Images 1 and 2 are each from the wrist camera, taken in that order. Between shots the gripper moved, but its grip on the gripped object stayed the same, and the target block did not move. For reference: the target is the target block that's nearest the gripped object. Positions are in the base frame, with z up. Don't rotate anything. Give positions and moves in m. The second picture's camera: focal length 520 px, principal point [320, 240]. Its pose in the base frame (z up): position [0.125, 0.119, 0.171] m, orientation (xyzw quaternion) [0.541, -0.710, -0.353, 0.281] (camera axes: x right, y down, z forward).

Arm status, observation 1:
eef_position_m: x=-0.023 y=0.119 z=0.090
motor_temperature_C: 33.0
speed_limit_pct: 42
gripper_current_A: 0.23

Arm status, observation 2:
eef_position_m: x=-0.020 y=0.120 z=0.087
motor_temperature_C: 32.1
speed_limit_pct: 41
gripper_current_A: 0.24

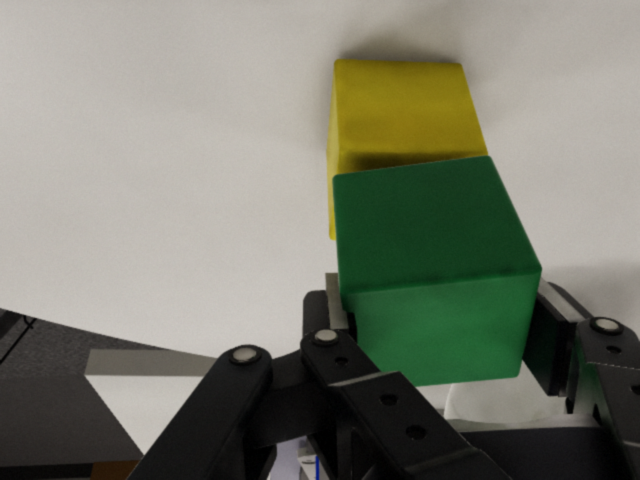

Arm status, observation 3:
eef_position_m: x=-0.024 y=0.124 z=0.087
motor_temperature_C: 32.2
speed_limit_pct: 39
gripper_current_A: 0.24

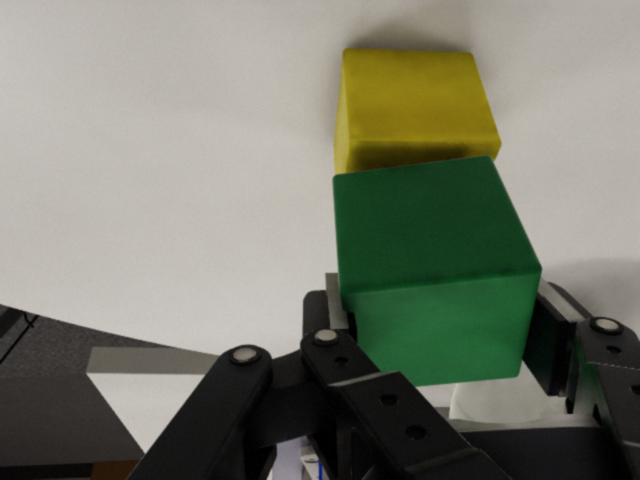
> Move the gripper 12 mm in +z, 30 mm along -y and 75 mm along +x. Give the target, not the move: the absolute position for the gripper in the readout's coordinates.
x=0.051 y=0.094 z=0.099
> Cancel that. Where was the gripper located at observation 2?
x=-0.020 y=0.120 z=0.087
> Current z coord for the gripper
0.087 m
